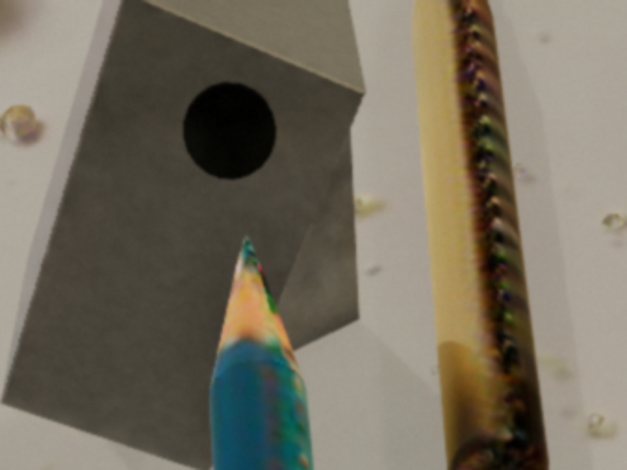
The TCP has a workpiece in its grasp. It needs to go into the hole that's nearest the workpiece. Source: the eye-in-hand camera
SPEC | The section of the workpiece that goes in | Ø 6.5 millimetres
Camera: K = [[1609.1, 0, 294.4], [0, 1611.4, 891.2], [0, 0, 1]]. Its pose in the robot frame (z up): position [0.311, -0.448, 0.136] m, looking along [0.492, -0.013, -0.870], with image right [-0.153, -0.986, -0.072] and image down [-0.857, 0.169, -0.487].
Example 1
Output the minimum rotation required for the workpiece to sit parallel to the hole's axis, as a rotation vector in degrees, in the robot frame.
[2, 19, 0]
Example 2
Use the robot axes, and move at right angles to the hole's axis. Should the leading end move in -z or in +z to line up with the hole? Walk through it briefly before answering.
Move right ≈ -1.2 mm, along [-0.12, -0.99, -0.08]
Move away from the camera ≈ 2.9 mm, along [-0.26, 0.11, -0.96]
z: -1.2 × -0.08 + 2.9 × -0.96 = -2.7 mm
Answer: -z
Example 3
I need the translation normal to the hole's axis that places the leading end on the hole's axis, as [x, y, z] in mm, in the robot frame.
[-0.6, 1.5, -2.7]
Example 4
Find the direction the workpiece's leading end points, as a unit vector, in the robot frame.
[0.99, -0.09, 0.06]
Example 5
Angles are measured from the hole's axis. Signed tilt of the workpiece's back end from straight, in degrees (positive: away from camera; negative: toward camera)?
+19°
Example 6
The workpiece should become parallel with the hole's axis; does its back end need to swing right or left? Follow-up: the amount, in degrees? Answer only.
Left, 2 degrees
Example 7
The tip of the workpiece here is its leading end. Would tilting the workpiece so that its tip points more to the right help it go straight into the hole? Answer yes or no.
yes
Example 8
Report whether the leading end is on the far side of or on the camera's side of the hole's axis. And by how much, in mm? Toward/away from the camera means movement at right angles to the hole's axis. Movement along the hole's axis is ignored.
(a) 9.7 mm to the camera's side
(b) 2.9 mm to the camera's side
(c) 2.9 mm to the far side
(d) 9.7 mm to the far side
b
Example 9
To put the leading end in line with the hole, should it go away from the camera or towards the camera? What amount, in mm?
Away, 2.9 mm
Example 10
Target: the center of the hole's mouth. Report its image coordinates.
(229, 131)
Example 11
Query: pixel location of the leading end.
(246, 235)
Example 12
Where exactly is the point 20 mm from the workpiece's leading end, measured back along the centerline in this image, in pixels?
(259, 424)
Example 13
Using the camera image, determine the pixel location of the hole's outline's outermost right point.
(276, 131)
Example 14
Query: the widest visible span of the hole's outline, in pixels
97 px
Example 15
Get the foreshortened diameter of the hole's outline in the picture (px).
92 px
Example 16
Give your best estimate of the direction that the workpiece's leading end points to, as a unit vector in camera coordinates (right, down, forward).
[-0.07, -0.90, 0.43]
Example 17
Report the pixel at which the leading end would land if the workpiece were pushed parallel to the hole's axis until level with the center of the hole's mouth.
(241, 99)
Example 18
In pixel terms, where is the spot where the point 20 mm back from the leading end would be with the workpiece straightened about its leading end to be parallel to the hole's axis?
(250, 349)
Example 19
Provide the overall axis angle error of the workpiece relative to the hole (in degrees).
19 degrees
